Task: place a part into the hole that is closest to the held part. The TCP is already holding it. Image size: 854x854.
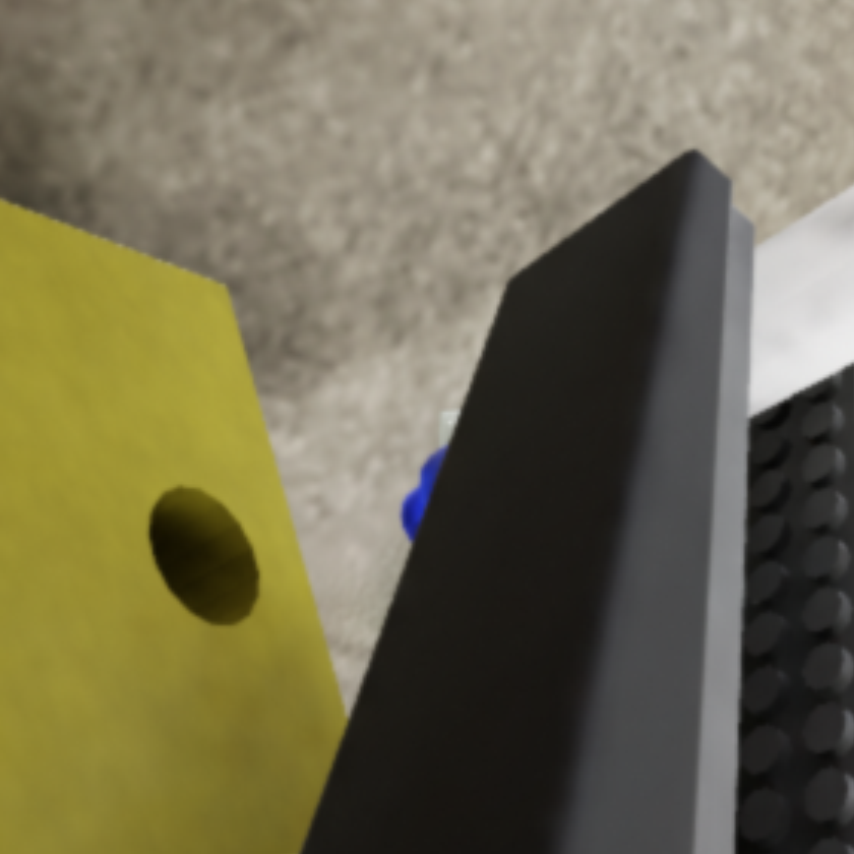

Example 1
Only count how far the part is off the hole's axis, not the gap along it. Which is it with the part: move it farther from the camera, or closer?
Move it closer to the camera, 5 mm.
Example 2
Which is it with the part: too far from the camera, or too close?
Too far from the camera, 5 mm.
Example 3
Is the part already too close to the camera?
No
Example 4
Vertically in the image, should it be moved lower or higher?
Higher
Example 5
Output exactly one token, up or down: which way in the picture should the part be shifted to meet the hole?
up
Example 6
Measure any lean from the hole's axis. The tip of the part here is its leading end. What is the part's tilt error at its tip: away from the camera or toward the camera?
The tip is off by 17.7° away from the camera.
